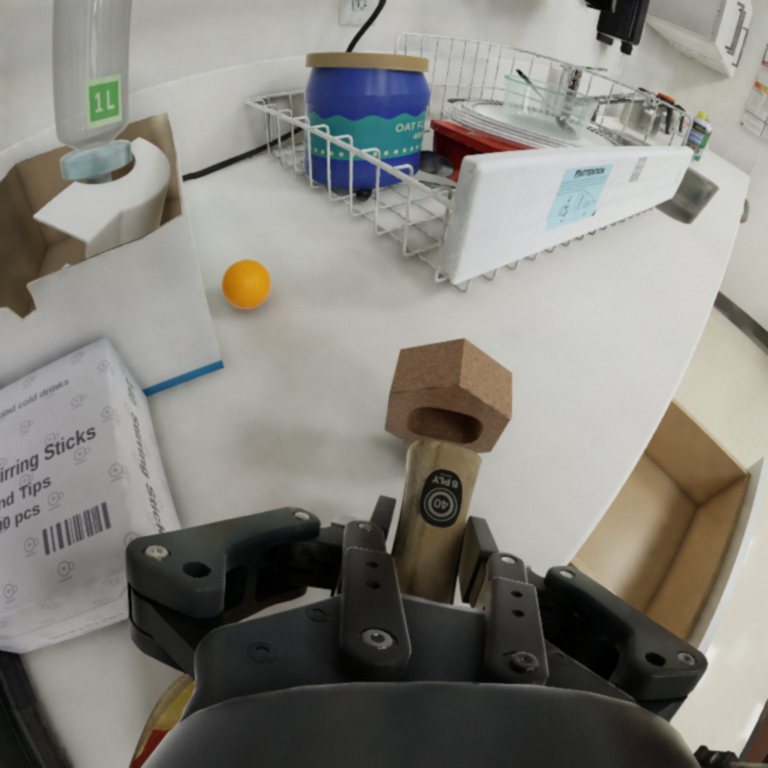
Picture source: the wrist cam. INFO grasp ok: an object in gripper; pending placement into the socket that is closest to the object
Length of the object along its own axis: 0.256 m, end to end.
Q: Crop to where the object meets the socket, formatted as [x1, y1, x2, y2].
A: [320, 300, 660, 640]
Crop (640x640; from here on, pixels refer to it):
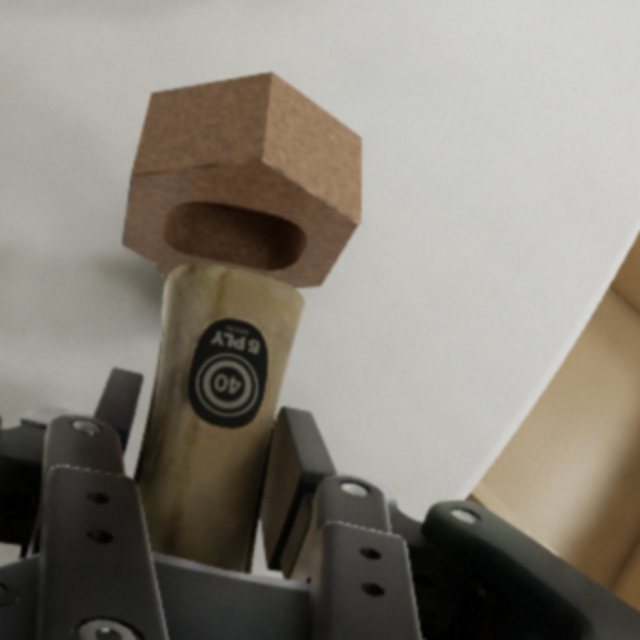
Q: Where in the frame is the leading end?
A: (235, 294)
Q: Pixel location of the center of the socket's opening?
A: (234, 236)
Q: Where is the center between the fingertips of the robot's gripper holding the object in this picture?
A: (201, 432)
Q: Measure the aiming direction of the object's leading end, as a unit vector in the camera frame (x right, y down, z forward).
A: [0.25, -0.67, 0.69]
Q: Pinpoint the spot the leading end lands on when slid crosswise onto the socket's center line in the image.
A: (227, 284)
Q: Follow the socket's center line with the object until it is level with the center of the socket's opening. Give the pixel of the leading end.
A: (241, 248)
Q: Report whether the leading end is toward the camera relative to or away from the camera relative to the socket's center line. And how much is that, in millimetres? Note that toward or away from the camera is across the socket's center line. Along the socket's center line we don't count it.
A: 4.8 mm away
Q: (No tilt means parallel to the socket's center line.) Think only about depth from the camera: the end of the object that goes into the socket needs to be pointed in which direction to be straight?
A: Toward the camera
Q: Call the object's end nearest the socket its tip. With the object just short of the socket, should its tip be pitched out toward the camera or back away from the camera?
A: Out toward the camera
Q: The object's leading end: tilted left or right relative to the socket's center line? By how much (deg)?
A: 2° right
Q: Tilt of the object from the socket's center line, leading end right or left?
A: Right
